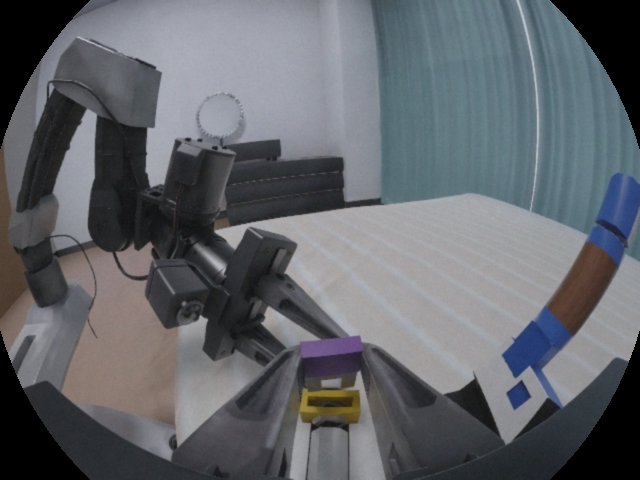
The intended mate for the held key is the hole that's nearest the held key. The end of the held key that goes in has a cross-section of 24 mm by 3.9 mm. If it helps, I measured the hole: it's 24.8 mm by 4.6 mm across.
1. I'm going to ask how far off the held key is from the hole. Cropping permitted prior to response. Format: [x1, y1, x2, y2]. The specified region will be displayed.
[260, 310, 370, 420]
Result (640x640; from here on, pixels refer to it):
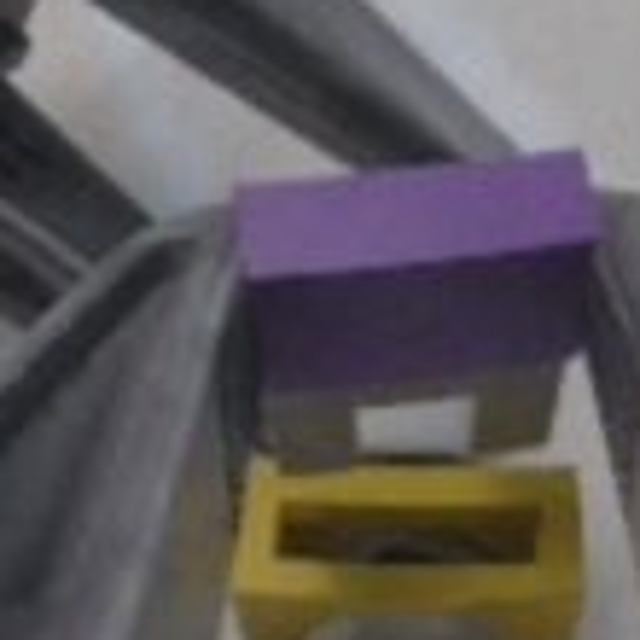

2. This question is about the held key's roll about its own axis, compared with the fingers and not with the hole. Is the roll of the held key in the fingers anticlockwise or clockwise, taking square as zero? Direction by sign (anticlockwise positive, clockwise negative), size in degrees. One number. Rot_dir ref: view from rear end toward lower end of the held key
6

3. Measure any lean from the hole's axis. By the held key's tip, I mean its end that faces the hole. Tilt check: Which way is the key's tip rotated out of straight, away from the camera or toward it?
The tip is rotated 7° away from the camera.

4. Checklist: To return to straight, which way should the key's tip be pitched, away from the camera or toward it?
The tip should be pitched 7° toward the camera.

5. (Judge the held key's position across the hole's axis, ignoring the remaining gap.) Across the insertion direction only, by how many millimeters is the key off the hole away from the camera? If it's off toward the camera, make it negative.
+4 mm

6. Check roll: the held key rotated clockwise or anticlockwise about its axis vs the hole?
Anticlockwise

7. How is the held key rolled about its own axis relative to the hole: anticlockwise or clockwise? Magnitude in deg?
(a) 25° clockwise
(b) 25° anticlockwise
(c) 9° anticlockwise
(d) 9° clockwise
c
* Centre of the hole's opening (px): (409, 534)
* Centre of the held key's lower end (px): (411, 457)
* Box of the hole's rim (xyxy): [272, 501, 545, 561]
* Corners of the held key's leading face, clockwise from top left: (285, 457), (532, 428), (537, 453), (288, 483)
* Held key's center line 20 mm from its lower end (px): (414, 363)
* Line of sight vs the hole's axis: 26°
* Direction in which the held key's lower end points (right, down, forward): [0.03, 0.87, 0.50]
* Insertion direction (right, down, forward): [0.03, 0.92, 0.39]
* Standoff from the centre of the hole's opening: 0.008 m
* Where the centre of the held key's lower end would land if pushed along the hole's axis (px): (412, 496)
